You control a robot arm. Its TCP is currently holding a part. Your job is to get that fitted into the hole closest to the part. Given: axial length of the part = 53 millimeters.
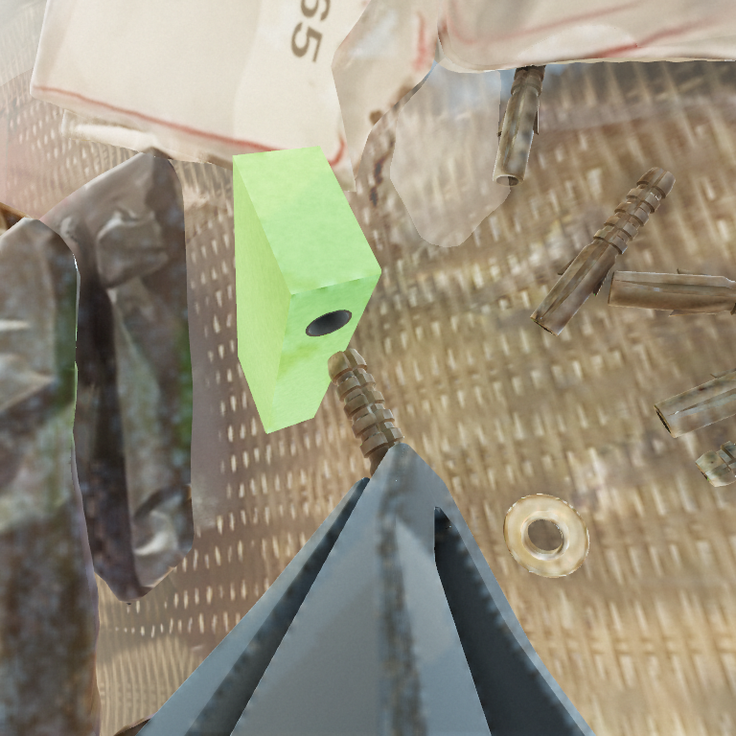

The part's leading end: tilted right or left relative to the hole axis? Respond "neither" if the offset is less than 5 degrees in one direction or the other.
neither
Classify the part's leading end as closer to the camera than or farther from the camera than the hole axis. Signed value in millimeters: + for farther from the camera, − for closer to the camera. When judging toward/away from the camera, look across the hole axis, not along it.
3.0
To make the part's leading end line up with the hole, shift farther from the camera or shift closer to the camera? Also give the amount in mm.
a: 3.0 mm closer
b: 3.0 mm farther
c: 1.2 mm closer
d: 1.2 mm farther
a
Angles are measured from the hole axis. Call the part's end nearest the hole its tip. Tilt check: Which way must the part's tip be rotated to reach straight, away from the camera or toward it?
The tip must be rotated 6° toward the camera.
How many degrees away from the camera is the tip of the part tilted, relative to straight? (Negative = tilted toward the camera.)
6°
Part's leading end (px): [341, 356]
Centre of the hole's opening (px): [328, 323]
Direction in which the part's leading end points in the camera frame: [-0.41, -0.83, 0.37]
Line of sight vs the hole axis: 67 degrees
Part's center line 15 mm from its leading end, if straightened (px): [366, 414]
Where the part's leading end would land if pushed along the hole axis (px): [329, 329]
